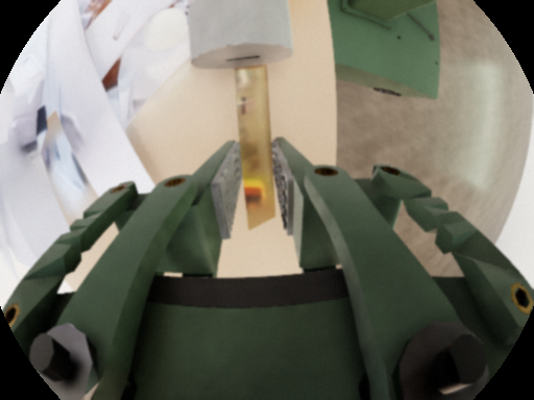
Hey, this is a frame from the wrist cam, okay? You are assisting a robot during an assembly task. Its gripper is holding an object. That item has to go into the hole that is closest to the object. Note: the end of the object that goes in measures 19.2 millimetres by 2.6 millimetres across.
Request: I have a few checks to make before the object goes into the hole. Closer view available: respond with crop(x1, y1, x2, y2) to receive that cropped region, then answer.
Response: crop(180, 50, 340, 210)
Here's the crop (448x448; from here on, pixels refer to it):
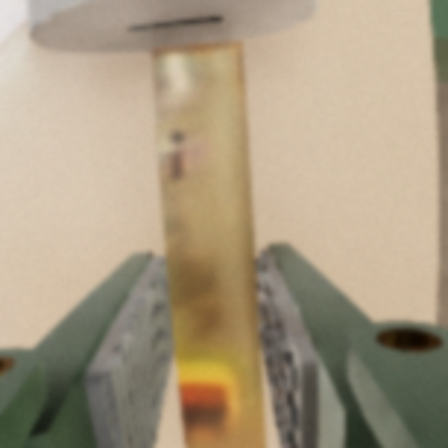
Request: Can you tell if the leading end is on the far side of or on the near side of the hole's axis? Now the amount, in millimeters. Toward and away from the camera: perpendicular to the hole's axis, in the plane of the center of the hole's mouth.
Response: Unclear from this view: probably between 6.0 mm to the near side and 6.0 mm to the far side. A closer look or another angle would help.
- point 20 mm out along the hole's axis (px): (182, 110)
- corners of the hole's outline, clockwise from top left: (125, 28), (222, 17), (222, 20), (127, 31)
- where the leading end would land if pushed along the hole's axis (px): (194, 19)
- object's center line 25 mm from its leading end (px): (204, 155)
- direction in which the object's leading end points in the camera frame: [-0.06, -0.88, -0.47]
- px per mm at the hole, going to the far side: 1.1
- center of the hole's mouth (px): (174, 23)
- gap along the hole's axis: 5.4 mm
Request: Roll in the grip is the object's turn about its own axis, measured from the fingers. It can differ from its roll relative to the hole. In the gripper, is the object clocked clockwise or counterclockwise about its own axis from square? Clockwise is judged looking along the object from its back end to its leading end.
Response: clockwise
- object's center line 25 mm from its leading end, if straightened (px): (206, 155)
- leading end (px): (196, 42)
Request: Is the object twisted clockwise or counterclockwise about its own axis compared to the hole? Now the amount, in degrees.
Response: 12° clockwise
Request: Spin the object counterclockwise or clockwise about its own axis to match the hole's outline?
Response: counterclockwise
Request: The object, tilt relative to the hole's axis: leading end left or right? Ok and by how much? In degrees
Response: 1° right
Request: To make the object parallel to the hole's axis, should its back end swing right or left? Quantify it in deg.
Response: 1° right
